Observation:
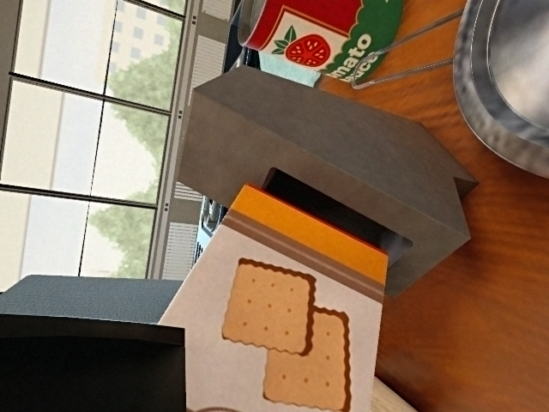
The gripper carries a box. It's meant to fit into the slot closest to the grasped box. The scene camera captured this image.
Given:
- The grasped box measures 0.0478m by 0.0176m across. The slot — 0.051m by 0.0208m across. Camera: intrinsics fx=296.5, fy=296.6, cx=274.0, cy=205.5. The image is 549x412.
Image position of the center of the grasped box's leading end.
[307, 230]
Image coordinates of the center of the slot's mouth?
[327, 225]
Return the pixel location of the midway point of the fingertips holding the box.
[183, 406]
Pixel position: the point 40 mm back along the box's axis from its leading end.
[261, 358]
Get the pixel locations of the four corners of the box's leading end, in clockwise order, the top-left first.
[246, 180], [390, 252], [360, 274], [235, 212]
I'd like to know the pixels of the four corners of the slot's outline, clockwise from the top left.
[271, 165], [415, 243], [377, 278], [251, 209]
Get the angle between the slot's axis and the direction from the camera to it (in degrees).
39.4°
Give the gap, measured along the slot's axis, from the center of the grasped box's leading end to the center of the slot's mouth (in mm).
6.5 mm
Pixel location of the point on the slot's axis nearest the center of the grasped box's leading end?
[323, 237]
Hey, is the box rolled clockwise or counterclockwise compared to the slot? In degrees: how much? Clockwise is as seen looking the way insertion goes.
counterclockwise, 0.2°
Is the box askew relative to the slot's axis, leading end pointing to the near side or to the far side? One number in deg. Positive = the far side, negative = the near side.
-10.7
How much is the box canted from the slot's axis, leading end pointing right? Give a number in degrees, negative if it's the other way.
0.0
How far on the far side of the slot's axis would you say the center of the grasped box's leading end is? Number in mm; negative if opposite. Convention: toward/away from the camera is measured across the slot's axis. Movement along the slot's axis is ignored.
-0.5
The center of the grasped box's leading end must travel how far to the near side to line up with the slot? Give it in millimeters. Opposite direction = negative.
-0.5
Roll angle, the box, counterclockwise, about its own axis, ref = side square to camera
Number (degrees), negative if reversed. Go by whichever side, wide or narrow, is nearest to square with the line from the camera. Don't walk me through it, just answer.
-10.6
